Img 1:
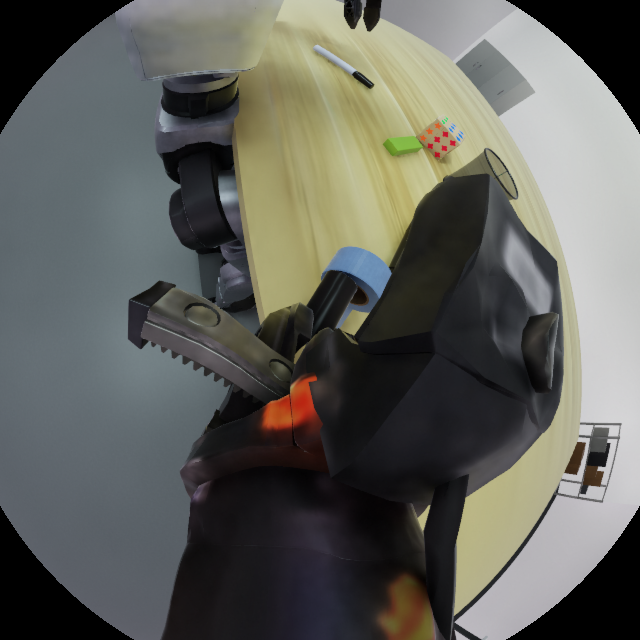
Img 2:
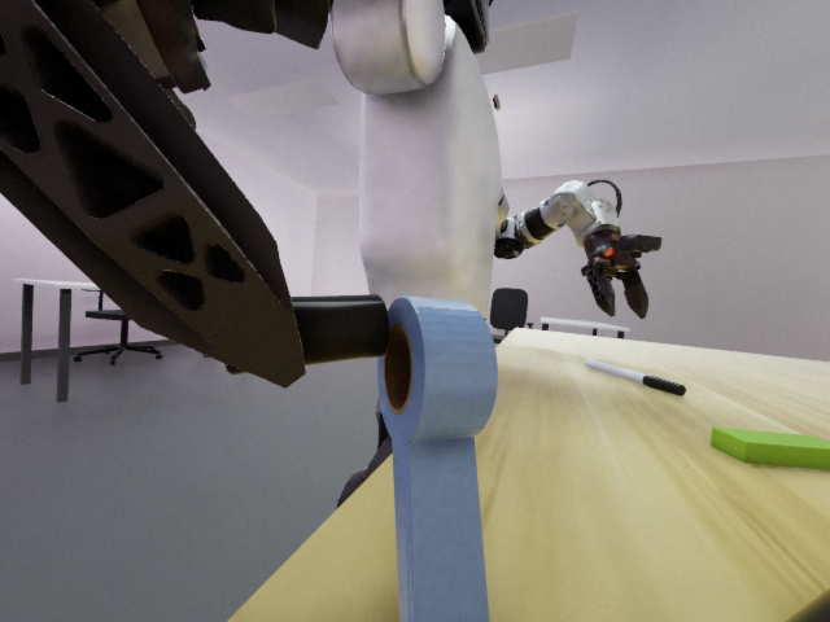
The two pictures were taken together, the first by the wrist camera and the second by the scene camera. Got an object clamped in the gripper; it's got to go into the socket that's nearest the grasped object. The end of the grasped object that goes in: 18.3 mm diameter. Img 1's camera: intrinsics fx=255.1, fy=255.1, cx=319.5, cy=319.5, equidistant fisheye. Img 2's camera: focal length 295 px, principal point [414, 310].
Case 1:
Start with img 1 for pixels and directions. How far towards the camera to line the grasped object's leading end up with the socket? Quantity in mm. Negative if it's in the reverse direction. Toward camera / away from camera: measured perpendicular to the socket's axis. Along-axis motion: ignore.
-12.6
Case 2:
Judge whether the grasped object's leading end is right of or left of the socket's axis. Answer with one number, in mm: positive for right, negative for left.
-7.0
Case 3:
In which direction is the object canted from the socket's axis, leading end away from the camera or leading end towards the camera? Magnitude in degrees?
Towards, 7 deg
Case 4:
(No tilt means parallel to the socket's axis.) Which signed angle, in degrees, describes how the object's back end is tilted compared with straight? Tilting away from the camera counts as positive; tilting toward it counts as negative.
+7°
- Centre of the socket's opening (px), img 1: [349, 292]
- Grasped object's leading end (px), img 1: [342, 280]
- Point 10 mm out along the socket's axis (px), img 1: [341, 306]
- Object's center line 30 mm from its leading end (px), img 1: [313, 329]
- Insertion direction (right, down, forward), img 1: [0.49, -0.81, 0.33]
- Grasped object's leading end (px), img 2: [380, 325]
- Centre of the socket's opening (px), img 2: [396, 367]
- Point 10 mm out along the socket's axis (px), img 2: [358, 368]
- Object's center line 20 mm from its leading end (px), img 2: [308, 330]
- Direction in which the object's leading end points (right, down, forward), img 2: [0.91, -0.05, 0.41]
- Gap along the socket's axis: 2.5 mm
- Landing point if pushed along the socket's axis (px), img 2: [388, 325]
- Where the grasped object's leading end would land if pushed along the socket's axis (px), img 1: [344, 276]
